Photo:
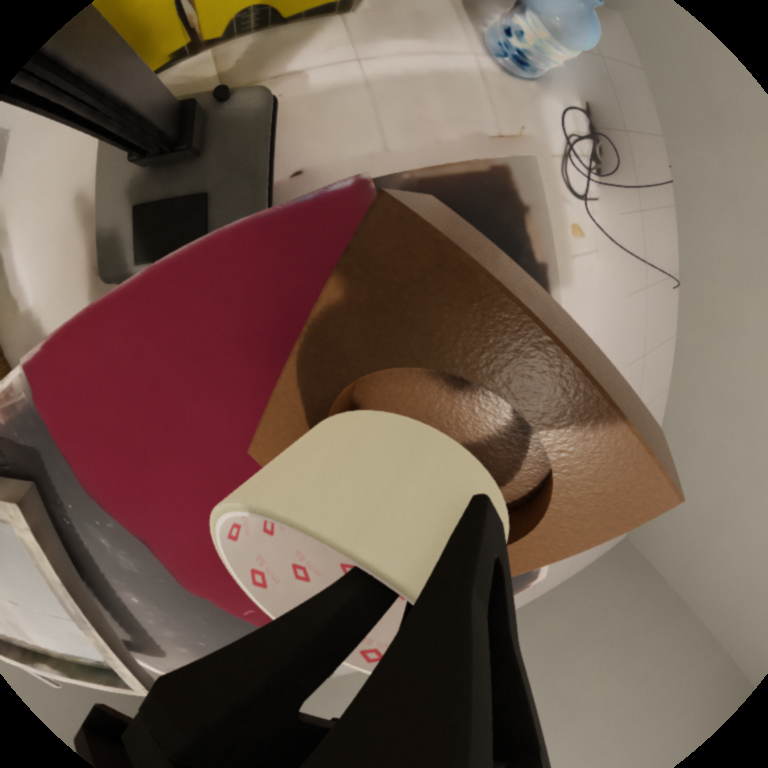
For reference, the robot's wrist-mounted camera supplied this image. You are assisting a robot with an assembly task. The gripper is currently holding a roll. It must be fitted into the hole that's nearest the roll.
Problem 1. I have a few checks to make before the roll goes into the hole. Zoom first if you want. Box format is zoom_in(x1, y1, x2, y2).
zoom_in(250, 290, 640, 680)
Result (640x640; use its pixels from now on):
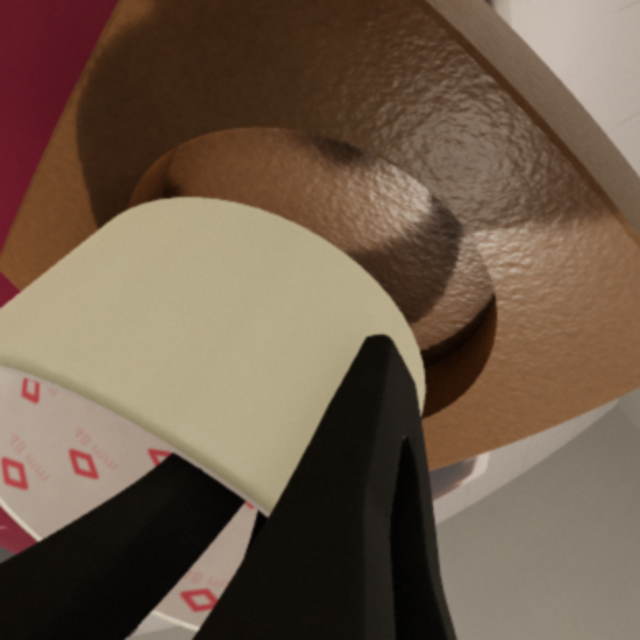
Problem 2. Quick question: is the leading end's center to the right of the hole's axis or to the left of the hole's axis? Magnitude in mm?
left, 5.4 mm
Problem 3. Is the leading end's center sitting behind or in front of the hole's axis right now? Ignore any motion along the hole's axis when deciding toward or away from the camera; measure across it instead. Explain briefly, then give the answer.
Leading end at (233, 366), hole at (292, 310)
Gap along the axis ≈ 13.1 mm
Pushed straight in, it lands at (256, 327)
Its miss has a component of 32.0 px away from the viewer
Scale that way ≈ 2.75 px/mm
Offset = 32.0 / 2.75 = 11.6 mm
Answer: behind
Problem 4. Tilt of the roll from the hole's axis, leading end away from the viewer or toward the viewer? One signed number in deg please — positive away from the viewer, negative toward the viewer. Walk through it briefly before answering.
Leading end at (233, 366)
20 mm back along its center line: (192, 429)
If it were straight, that would be at (191, 434)
The difference has a component of 4.5 px toward the viewer
At about 2.06 px/mm, that's 4.5 / 2.06 = 2.2 mm
Its back end leans asin(2.2 / 20) = 6° that way, so its leading end points away from the viewer
Answer: 6
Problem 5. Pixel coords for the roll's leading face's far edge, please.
(186, 448)
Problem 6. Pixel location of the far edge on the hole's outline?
(239, 398)
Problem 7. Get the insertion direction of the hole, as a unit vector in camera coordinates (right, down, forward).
[0.44, -0.46, 0.77]
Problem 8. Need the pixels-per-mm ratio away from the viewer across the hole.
3.0
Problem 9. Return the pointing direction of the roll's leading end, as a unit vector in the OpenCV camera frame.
[0.42, -0.36, 0.83]
